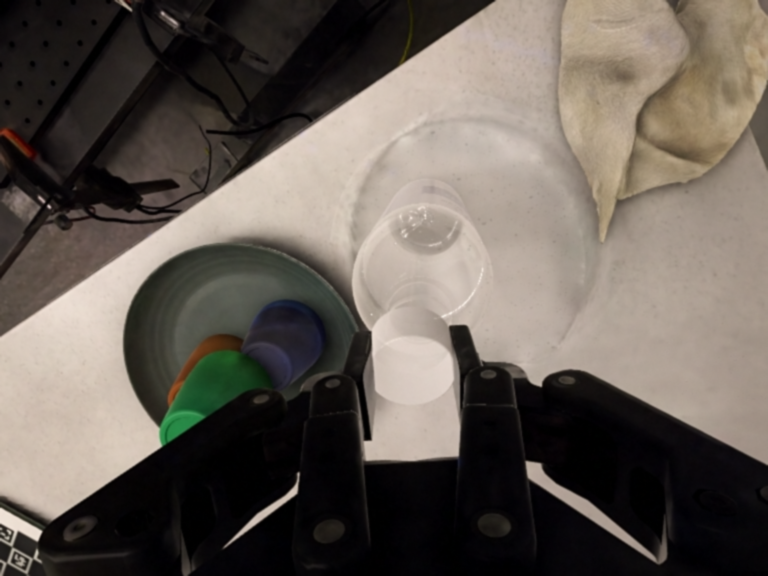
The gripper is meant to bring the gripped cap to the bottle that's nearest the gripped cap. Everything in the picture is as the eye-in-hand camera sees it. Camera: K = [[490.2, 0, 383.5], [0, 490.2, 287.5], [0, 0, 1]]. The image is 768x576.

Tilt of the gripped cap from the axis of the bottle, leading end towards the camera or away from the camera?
towards
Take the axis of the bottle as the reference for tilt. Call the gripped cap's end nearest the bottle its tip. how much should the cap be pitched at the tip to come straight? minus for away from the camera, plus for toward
-12°
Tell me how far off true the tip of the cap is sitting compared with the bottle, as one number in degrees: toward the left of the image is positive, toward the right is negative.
5°
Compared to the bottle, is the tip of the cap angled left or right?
Left.
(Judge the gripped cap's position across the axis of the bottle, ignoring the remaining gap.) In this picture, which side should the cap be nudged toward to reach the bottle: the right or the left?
It should be nudged toward the right.
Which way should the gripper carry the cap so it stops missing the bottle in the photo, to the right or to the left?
It should carry it to the right.
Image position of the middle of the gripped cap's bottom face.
(410, 341)
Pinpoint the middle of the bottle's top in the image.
(419, 316)
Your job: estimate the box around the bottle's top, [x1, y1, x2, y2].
[380, 277, 459, 352]
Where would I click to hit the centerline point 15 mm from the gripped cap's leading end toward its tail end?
(411, 367)
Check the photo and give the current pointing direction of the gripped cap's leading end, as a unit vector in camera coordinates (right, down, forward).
[0.02, -0.49, 0.87]
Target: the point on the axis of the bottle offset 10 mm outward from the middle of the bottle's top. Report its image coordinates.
(418, 324)
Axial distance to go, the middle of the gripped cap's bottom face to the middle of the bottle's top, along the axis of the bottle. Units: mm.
27 mm
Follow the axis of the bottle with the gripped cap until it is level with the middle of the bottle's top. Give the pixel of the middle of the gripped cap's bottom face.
(413, 315)
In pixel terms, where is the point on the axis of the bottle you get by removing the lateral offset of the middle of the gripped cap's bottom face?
(417, 341)
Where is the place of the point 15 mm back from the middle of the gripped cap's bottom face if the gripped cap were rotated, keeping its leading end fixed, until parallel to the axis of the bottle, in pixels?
(408, 358)
